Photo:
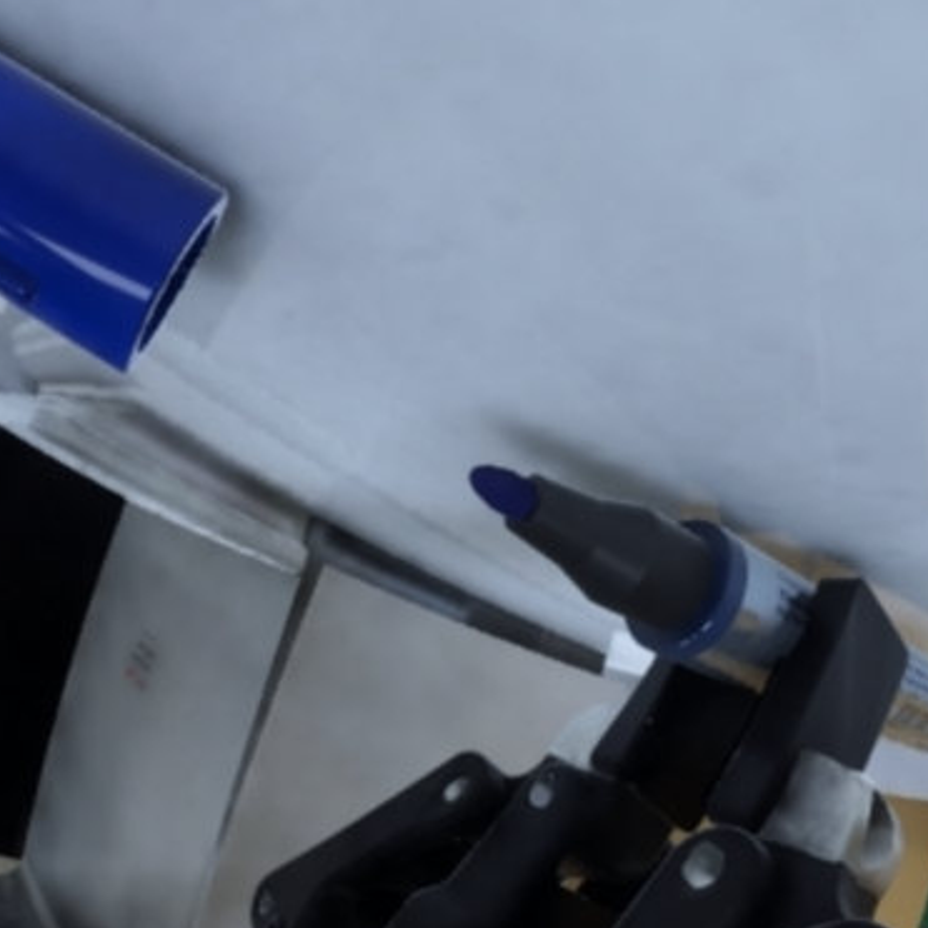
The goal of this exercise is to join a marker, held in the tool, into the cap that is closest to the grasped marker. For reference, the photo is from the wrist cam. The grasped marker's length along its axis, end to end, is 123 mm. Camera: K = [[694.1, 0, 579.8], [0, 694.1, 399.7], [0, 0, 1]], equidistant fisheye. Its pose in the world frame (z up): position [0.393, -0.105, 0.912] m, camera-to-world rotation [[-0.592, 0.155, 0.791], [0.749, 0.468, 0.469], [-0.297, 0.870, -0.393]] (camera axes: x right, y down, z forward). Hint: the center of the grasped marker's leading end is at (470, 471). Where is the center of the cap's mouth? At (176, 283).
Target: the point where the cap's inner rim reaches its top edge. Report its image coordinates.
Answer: (217, 214)

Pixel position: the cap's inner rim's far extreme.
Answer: (181, 287)

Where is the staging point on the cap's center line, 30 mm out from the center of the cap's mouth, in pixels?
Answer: (456, 443)

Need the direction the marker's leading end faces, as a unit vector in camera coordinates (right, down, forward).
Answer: [-0.74, -0.50, -0.46]

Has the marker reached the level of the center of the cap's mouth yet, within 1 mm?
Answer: No

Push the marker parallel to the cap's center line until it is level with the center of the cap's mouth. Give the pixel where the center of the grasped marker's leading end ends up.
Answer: (168, 303)

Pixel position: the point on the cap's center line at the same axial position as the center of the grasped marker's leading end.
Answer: (489, 460)

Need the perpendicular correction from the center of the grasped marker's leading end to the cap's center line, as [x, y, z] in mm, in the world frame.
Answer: [-3.4, 0.0, -1.0]

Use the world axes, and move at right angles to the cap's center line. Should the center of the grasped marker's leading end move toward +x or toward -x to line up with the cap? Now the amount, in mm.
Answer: 3.4 mm -x

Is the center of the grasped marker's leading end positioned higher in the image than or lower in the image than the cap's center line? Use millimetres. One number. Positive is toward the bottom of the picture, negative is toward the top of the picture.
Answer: +1.9

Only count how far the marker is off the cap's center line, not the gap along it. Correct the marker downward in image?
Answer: No

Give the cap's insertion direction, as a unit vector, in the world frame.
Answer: [0.00, -1.00, 0.00]

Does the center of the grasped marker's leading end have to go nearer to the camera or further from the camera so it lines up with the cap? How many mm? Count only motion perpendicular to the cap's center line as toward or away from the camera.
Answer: Hard to tell from this view: somewhere between 11.0 mm nearer and 1.0 mm nearer. A closer look or another angle would help.

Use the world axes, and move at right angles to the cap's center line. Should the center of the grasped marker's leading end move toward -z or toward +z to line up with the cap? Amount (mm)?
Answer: 1.0 mm -z
